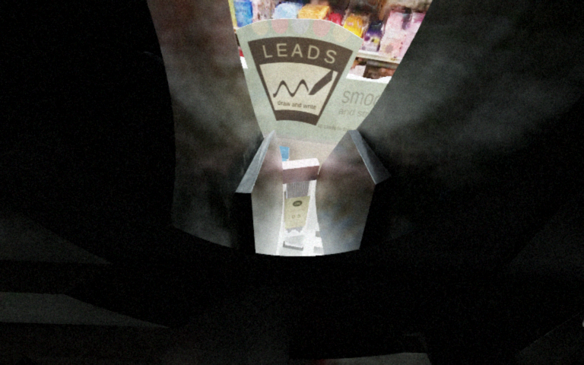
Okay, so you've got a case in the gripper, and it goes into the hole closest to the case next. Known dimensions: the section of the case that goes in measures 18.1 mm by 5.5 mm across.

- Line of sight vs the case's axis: 25°
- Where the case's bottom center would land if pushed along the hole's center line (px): (292, 245)
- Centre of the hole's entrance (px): (293, 245)
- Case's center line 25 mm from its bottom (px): (295, 216)

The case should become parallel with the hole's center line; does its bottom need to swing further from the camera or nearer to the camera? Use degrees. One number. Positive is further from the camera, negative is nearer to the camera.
3

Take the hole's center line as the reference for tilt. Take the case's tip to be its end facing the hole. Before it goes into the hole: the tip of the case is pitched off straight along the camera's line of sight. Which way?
Toward the lens

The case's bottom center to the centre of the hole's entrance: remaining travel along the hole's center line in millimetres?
Unclear from this far: about 19 to 38 mm. A closer look would settle it.
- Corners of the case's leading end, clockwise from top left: (280, 231), (304, 227), (306, 234), (282, 238)

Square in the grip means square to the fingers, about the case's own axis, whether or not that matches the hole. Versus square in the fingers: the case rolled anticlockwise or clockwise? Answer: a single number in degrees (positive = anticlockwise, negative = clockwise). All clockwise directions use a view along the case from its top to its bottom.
12

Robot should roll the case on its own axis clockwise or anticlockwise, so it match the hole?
clockwise

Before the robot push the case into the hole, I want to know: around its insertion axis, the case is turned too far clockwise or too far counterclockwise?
Too far counterclockwise
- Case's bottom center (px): (293, 233)
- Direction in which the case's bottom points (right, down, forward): [-0.03, 0.63, 0.78]
